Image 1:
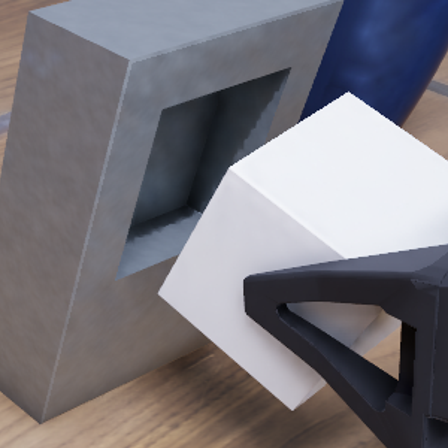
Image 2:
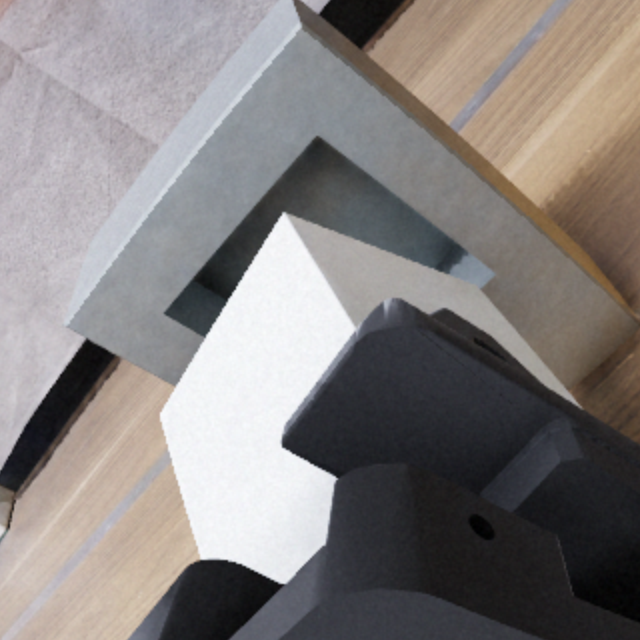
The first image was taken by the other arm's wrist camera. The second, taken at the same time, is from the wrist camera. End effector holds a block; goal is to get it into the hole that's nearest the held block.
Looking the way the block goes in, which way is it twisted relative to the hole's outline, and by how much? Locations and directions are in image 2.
Counterclockwise, 7.8°
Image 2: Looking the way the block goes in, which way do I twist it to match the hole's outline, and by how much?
Clockwise, 7.8°
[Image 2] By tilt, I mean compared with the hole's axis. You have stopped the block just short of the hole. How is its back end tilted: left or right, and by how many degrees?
Right, 13.6°
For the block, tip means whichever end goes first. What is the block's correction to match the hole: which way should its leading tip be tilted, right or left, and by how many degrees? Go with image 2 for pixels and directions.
Right, 13.6 degrees
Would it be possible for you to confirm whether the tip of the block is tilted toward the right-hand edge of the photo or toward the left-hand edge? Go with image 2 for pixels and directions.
It is tilted toward the left-hand edge.
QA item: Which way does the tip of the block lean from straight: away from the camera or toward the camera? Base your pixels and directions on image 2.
The tip leans 6.9° toward the camera.
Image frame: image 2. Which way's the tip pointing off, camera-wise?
Toward the camera.
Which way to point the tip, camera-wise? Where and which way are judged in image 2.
Away from the camera.
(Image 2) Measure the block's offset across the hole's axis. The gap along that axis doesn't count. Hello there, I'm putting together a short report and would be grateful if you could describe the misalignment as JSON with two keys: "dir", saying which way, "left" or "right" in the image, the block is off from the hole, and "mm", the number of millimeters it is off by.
{"dir": "left", "mm": 5.3}
